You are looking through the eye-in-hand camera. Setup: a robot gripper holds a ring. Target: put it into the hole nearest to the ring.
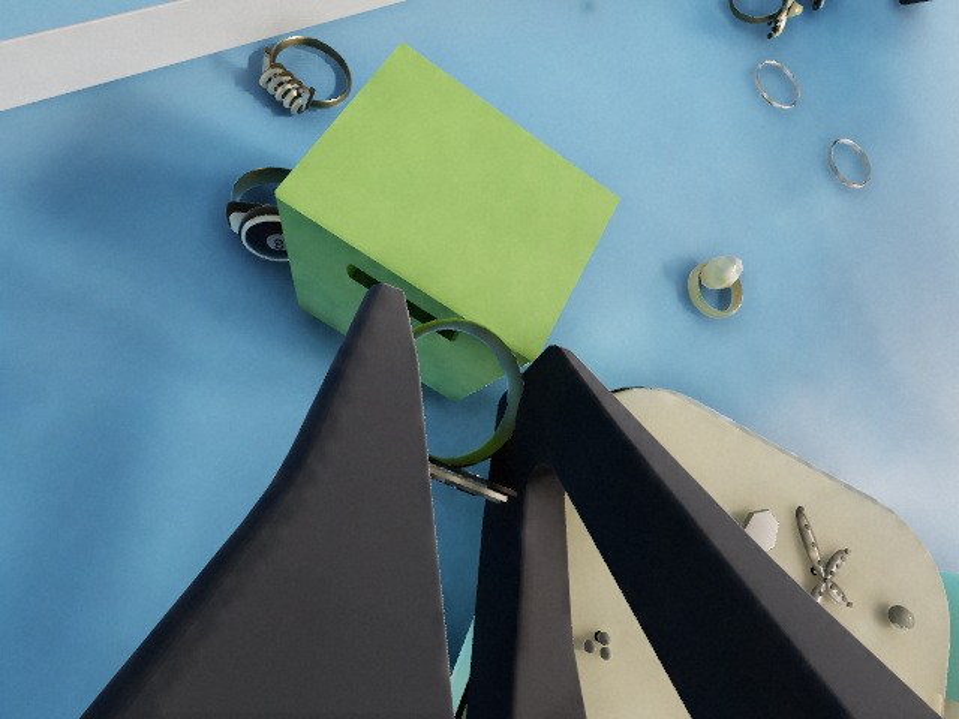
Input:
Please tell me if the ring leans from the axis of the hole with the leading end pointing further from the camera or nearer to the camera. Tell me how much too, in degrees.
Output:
Nearer, 5°
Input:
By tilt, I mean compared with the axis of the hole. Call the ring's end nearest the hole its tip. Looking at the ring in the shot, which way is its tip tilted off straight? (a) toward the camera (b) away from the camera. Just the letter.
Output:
a
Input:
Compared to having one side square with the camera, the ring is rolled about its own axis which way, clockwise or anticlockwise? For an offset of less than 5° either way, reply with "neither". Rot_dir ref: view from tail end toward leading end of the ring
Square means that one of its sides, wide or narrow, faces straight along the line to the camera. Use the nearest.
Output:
Clockwise
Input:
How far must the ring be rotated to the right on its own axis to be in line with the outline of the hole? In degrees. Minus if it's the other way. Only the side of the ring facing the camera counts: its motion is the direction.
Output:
-8
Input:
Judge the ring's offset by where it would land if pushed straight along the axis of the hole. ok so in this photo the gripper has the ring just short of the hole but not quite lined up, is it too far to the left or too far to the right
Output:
too far to the right
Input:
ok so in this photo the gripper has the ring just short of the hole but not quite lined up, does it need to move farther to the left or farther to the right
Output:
farther to the left
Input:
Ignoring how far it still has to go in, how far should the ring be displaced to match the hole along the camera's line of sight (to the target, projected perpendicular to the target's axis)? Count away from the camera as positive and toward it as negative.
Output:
+13.0 mm
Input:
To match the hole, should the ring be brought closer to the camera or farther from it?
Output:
Farther
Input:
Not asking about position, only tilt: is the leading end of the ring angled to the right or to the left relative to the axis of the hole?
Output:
Left
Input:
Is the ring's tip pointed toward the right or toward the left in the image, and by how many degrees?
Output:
Toward the left, 8°
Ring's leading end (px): [480, 326]
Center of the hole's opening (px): [403, 304]
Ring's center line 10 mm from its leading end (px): [453, 393]
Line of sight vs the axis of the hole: 70°
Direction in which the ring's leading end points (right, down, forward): [0.37, -0.91, 0.22]
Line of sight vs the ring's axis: 74°
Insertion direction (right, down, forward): [0.47, -0.82, 0.32]
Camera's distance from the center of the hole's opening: 7.9 cm
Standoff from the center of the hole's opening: 1.3 mm
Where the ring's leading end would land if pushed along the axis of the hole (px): [485, 318]
